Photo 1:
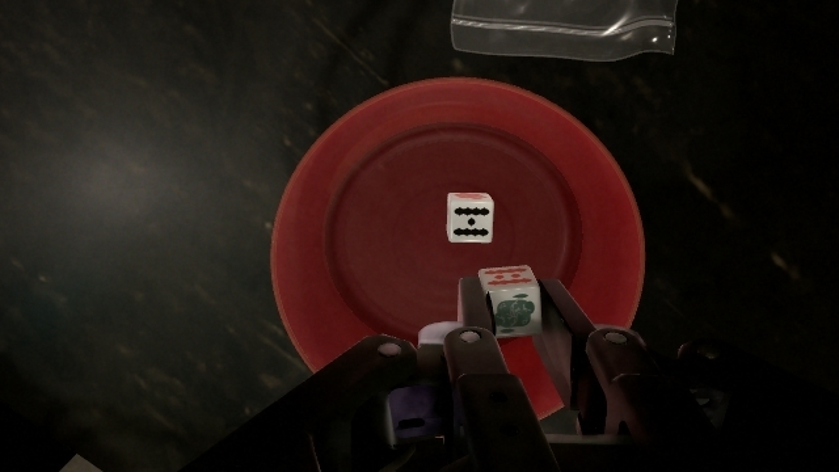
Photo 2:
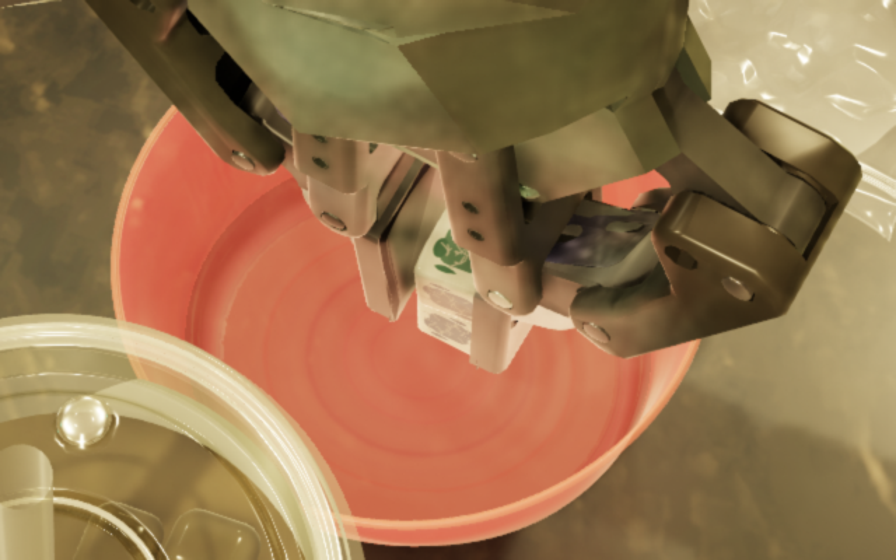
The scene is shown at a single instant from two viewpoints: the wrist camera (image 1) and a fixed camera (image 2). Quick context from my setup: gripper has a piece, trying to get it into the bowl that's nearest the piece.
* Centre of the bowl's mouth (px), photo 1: [456, 272]
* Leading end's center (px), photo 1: [505, 289]
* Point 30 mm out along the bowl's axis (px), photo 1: [461, 305]
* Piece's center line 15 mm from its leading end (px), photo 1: [513, 311]
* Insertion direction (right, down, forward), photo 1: [0.01, -0.23, 0.97]
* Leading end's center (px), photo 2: [469, 283]
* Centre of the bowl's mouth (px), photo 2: [410, 246]
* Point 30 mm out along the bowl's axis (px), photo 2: [407, 165]
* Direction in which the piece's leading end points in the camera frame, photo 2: [0.03, 0.41, 0.91]
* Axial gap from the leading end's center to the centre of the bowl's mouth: 4.5 mm
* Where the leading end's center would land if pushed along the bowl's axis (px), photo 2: [469, 294]
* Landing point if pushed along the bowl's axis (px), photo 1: [503, 285]
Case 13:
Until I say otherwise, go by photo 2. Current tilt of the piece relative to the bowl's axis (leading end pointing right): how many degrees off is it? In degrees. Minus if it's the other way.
1.5
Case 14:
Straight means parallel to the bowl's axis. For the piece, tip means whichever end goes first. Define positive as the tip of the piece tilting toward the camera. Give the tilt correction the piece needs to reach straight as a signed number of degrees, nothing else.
5.0
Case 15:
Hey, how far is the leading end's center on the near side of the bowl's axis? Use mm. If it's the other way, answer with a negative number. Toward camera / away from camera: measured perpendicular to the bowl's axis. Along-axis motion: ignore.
11.1
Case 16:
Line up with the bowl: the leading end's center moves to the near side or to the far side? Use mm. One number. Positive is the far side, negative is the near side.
11.1
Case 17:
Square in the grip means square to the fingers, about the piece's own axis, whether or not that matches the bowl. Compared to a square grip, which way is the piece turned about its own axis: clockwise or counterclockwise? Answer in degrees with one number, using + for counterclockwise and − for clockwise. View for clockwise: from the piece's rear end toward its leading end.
8.0
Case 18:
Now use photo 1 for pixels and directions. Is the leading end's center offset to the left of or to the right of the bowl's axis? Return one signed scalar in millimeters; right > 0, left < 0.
13.3
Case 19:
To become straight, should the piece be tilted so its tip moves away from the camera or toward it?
It should be tilted so its tip moves away from the camera.
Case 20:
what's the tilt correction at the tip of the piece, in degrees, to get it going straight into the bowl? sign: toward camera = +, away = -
-5.2°
